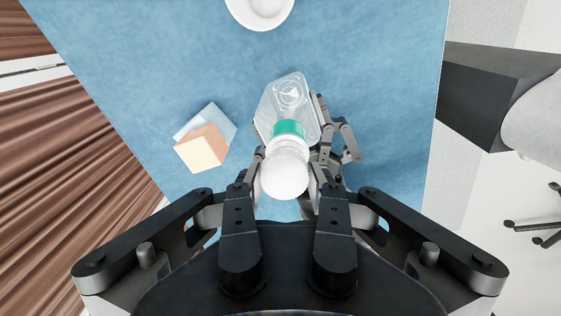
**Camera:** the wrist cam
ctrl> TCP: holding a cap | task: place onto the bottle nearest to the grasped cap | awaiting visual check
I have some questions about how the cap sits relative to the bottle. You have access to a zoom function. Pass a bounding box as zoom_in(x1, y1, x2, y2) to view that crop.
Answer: zoom_in(240, 90, 340, 190)
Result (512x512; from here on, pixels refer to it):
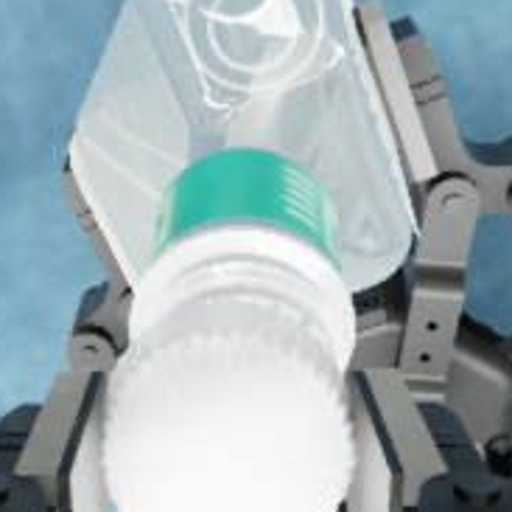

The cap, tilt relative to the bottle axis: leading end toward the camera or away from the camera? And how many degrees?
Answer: 13° away

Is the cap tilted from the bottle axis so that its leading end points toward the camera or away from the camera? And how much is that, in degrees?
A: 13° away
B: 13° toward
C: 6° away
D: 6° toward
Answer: A

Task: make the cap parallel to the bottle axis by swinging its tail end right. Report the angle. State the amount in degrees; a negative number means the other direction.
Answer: -1

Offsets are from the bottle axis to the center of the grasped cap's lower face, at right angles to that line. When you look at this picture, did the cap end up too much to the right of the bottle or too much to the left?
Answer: left

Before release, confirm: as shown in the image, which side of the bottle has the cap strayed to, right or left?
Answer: Left

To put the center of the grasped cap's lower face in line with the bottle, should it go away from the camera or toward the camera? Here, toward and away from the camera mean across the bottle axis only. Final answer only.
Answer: Toward

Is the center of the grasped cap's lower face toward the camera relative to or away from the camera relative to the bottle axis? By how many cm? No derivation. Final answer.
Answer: 0.2 cm away
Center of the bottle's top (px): (240, 381)
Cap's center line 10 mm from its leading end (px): (226, 443)
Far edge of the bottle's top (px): (237, 458)
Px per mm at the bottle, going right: 6.5
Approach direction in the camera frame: [0.04, -0.54, 0.84]
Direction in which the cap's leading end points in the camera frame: [0.02, -0.35, 0.94]
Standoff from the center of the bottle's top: 0.7 cm
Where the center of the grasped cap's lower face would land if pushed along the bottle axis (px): (227, 389)
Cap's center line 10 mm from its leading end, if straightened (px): (224, 456)
